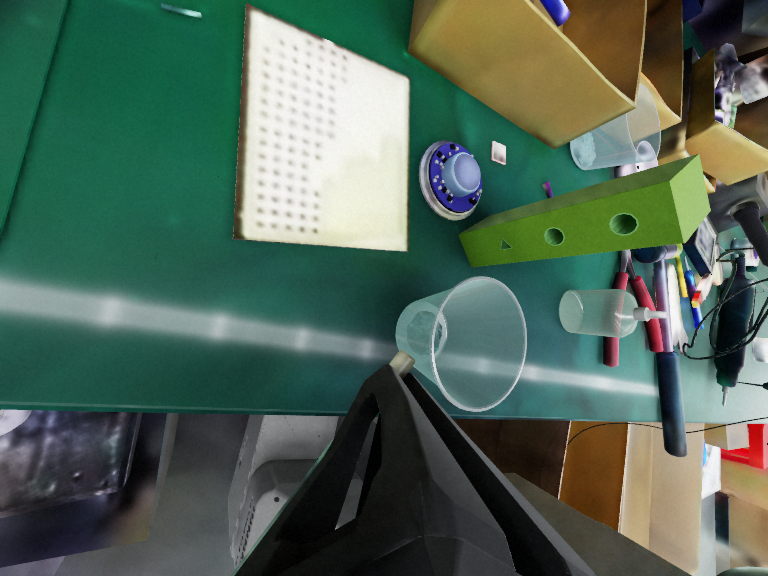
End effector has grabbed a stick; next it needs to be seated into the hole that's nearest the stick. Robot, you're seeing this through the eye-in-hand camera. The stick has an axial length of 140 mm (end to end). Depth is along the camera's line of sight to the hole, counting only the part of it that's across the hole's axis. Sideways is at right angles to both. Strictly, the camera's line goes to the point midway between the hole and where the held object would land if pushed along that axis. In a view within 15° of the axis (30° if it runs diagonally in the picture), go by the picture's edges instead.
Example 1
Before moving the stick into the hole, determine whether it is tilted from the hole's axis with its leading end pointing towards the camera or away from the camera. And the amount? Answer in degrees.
20° towards
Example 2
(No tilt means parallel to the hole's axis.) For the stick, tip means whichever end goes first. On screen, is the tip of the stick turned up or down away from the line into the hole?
up
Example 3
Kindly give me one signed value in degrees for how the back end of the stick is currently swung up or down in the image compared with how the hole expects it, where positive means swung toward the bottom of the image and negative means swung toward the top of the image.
+15°
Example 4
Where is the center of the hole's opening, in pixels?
[554, 236]
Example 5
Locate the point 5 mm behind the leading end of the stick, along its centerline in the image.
[401, 364]
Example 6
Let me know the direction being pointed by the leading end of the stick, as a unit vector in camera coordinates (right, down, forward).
[0.61, -0.77, 0.17]
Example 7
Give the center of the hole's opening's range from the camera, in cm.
21.1 cm
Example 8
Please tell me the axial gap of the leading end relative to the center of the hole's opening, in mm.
123.6
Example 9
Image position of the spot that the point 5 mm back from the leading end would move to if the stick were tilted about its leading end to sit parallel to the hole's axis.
[399, 361]
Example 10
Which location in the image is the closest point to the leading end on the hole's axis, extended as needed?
[406, 351]
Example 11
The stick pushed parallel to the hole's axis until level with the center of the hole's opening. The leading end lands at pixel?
[556, 238]
